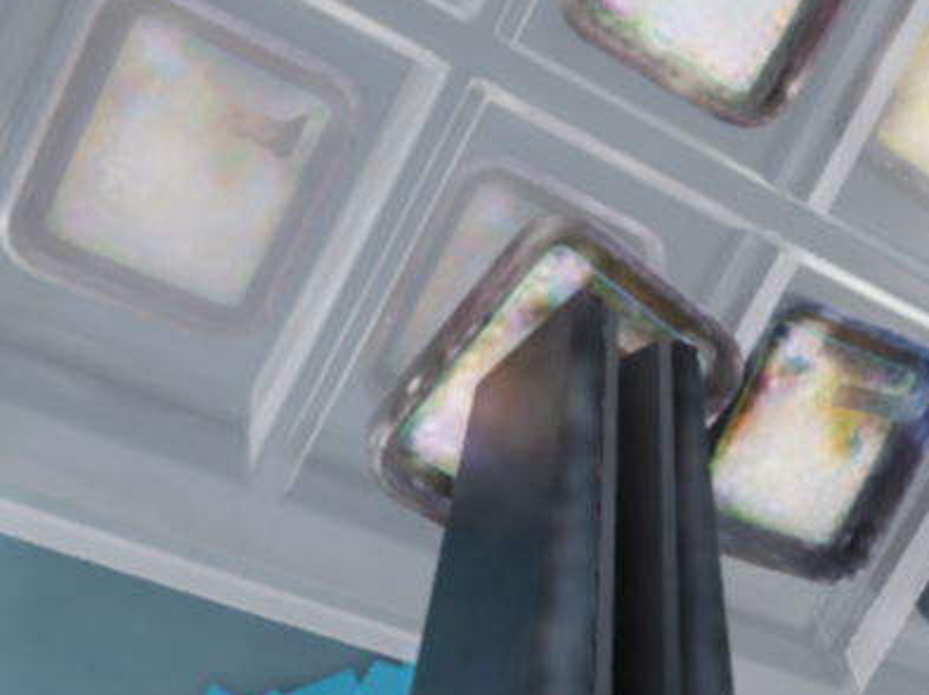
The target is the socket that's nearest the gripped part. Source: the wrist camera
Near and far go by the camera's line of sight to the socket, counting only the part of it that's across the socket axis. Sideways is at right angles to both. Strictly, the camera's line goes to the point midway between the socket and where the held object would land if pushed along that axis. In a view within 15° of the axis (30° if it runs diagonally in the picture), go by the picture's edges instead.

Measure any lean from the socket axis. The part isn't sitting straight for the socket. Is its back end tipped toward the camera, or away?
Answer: Away
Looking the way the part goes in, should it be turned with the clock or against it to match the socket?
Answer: Against it
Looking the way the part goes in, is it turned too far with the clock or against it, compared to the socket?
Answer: With it
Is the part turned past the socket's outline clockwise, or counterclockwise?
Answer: clockwise
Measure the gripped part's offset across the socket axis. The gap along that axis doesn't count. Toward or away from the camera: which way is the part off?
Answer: Away from the camera
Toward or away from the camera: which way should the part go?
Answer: Toward the camera
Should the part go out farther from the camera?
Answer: No
